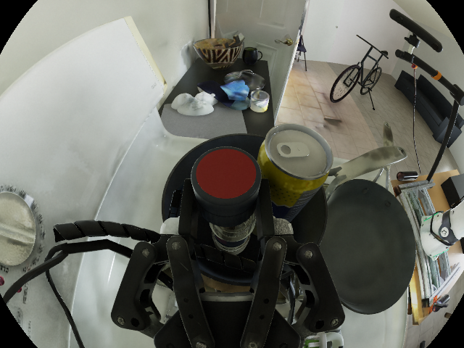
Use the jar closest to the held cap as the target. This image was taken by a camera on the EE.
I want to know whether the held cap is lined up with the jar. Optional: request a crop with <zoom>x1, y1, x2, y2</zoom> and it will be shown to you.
<zoom>180, 140, 290, 250</zoom>
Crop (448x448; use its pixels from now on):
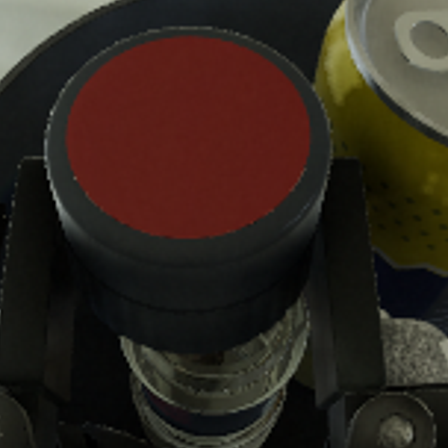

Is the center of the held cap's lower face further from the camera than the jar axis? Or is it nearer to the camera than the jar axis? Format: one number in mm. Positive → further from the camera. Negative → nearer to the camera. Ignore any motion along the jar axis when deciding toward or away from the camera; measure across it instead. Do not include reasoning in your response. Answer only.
4

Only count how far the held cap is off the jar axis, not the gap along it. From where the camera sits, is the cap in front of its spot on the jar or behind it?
behind

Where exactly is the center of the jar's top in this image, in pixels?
[215, 297]

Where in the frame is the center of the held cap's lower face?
[190, 237]

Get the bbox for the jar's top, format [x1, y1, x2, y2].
[131, 223, 298, 379]

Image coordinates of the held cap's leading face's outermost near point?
[187, 356]

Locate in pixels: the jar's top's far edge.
[216, 223]

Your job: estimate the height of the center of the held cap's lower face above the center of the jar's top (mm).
18 mm

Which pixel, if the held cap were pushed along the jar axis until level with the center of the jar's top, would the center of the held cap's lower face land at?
[191, 277]
